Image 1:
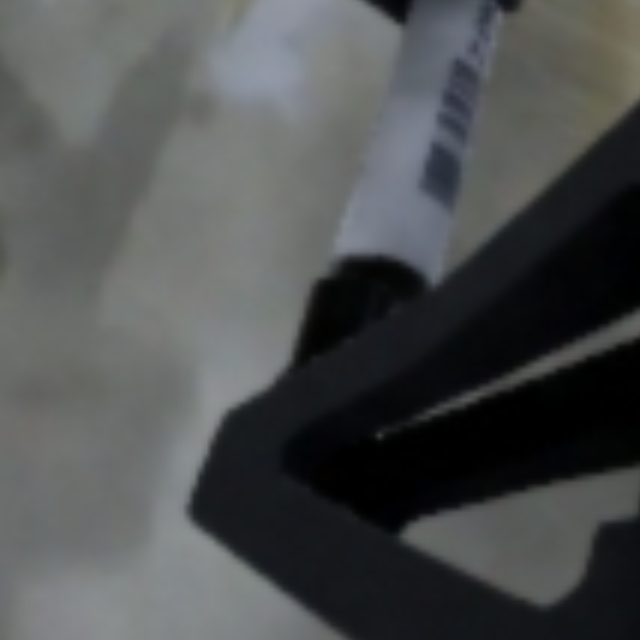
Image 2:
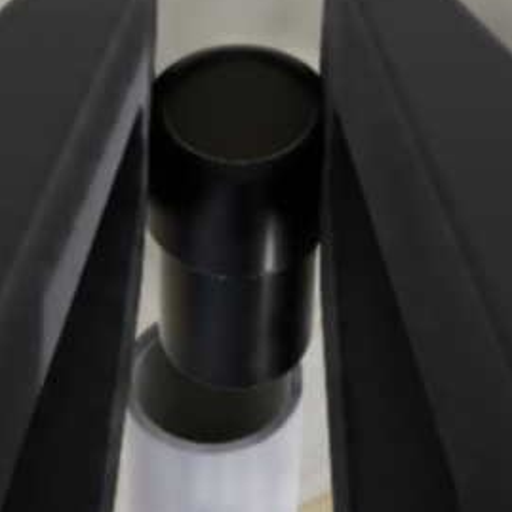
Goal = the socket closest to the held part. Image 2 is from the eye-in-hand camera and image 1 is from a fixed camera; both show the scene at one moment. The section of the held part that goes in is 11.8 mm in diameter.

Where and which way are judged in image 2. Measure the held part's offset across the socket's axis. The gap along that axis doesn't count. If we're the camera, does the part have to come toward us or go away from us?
toward us

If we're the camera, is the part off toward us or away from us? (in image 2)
away from us

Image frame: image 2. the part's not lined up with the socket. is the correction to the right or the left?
to the left

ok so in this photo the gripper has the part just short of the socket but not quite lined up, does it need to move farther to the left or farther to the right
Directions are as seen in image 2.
farther to the left

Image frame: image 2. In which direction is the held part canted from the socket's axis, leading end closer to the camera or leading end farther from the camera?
farther
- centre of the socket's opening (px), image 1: [381, 282]
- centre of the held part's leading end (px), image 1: [355, 296]
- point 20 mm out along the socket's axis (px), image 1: [340, 419]
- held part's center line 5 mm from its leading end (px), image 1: [347, 329]
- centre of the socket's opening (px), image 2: [212, 375]
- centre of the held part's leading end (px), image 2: [236, 328]
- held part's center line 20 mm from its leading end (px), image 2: [239, 145]
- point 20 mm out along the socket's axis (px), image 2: [215, 185]
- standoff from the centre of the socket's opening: 3.0 mm
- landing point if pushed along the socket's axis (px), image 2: [235, 355]
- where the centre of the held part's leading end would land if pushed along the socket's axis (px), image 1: [361, 277]

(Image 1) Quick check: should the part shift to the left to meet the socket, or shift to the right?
It should shift to the right.

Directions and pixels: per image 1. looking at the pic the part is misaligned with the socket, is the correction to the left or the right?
to the right
